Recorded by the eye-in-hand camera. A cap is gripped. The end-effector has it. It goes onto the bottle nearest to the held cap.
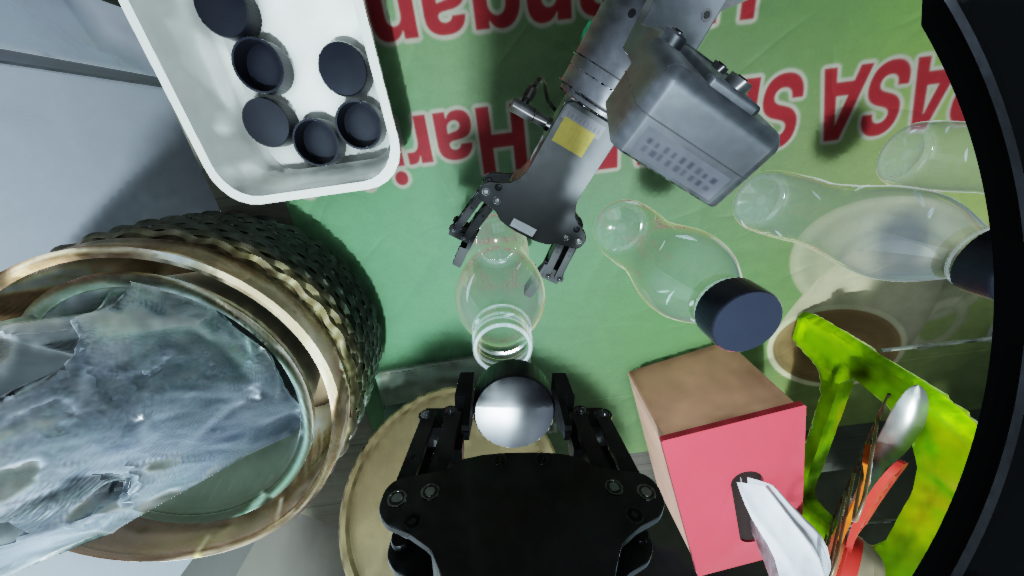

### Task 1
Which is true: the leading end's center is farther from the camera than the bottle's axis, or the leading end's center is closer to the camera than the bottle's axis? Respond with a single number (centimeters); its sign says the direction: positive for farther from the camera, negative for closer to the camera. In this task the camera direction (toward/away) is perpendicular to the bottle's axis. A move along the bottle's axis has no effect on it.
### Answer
+1.7

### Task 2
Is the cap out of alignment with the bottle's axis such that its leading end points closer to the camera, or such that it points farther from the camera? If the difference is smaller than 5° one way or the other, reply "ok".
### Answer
farther

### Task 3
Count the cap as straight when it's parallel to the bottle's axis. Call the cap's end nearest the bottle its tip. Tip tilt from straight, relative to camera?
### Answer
12° away from the camera.

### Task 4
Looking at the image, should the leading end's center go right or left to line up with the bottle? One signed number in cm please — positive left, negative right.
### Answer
+0.4

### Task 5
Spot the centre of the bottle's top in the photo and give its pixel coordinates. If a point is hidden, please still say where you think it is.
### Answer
(502, 349)

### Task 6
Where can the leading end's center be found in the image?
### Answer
(512, 394)

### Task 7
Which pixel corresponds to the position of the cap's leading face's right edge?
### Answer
(550, 391)

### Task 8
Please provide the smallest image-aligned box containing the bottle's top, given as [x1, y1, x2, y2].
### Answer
[473, 324, 532, 373]

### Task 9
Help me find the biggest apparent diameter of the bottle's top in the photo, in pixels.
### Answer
60 px

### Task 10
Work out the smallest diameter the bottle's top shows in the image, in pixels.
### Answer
49 px

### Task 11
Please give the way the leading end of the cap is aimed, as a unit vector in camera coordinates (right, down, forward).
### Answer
[-0.05, -0.21, 0.98]

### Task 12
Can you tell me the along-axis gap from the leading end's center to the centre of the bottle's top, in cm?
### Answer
1.7 cm

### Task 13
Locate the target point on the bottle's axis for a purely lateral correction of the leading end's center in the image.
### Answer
(503, 368)

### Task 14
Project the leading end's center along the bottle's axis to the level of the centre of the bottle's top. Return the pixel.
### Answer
(510, 374)

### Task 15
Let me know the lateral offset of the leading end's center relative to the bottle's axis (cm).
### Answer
1.7 cm
